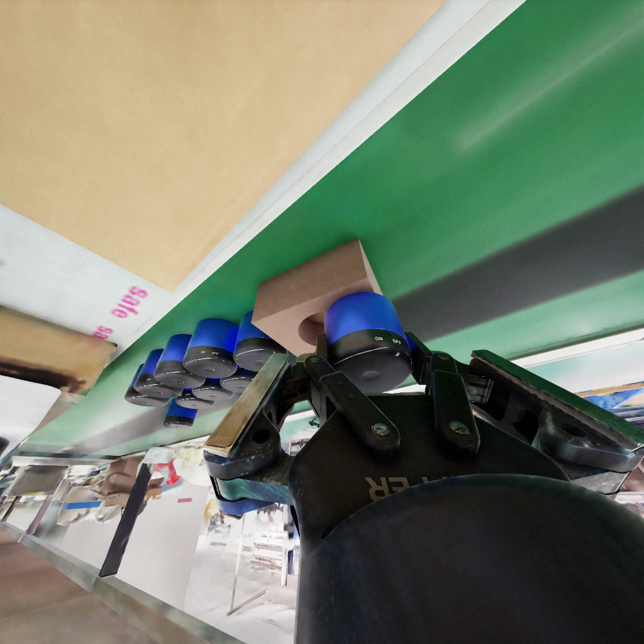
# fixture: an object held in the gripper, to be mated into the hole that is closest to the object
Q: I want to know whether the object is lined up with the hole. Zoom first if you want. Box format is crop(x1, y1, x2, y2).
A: crop(260, 230, 480, 450)
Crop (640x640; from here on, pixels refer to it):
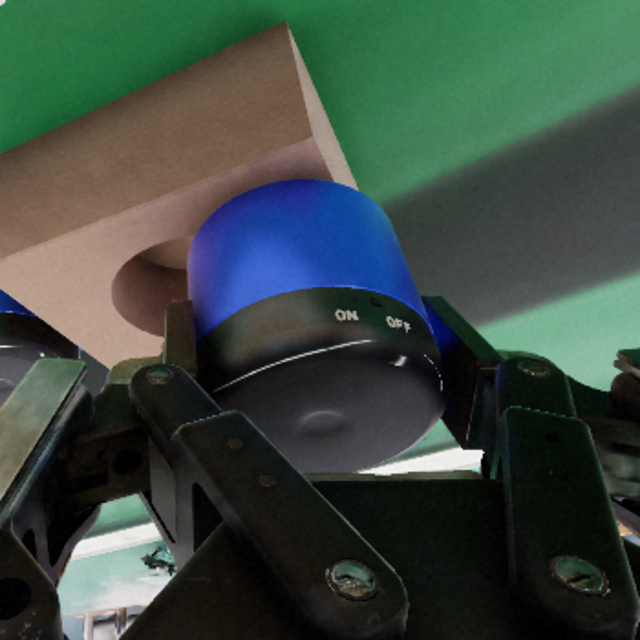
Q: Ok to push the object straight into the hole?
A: Not yet. Swing the object's tail end 9.4° to the far side, pivoting on its leading end. Shift the object 26.9 mm left and 20.1 mm to the far side. Then slide it straight in.
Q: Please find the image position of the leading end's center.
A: (289, 261)
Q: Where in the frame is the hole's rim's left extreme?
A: (113, 304)
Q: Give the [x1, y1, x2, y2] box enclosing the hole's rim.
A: [110, 234, 297, 341]
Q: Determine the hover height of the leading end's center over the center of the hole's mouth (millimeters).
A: 5.6
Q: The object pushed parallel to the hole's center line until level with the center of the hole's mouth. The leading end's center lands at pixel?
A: (287, 246)
